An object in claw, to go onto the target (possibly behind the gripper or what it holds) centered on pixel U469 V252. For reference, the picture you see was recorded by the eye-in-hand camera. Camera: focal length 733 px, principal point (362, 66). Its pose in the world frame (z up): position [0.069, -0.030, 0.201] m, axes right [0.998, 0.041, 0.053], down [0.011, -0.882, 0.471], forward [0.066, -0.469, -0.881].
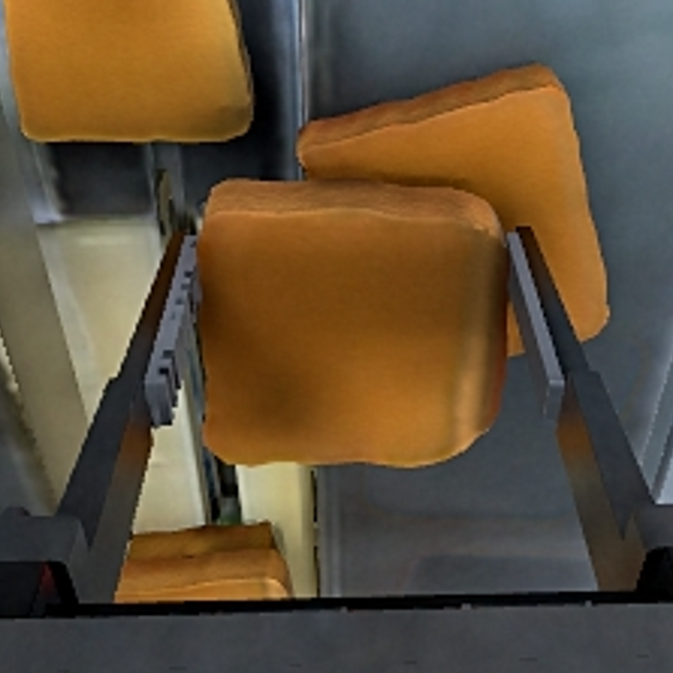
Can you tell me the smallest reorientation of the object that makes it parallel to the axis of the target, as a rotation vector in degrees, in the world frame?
[-1, 2, 0]

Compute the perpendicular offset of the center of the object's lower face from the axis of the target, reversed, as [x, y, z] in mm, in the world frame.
[30.6, 17.1, 0.0]

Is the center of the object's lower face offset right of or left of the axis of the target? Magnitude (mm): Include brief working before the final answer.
Leading end at (353, 314), target at (469, 252)
Gap along the axis ≈ 5.0 mm
Pushed straight on, it lands at (352, 300)
Its miss has a component of 122.4 px left
Scale that way ≈ 3.68 px/mm
Offset = 122.4 / 3.68 = 33.3 mm
So: 33.3 mm left

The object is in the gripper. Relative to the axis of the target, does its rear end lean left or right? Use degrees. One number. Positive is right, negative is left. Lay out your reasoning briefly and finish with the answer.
Leading end at (353, 314)
10 mm back along its center line: (353, 344)
If it were straight, that would be at (355, 344)
The difference has a component of 1.2 px left
At about 3.87 px/mm, that's 1.2 / 3.87 = 0.3 mm
Its rear end leans asin(0.3 / 10) = 2° that way, so its leading end points right
So: -2

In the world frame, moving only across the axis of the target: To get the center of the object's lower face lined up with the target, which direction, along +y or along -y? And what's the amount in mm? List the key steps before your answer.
Move right ≈ 33.3 mm, along [0.98, 0.18, 0.00]
Move farther from the camera ≈ -11.1 mm, along [0.18, -0.98, 0.00]
y: 33.3 × 0.18 + -11.1 × -0.98 = 16.9 mm
So: 16.9 mm +y

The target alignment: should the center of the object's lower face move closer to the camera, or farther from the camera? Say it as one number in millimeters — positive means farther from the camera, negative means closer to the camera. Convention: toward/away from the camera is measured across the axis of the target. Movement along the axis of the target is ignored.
-11.1

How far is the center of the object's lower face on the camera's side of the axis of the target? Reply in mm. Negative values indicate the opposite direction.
-11.1
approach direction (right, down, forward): [-0.05, -0.47, 0.88]
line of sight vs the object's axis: 47°
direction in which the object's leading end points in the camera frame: [-0.02, -0.48, 0.88]
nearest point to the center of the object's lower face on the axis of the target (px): (472, 265)
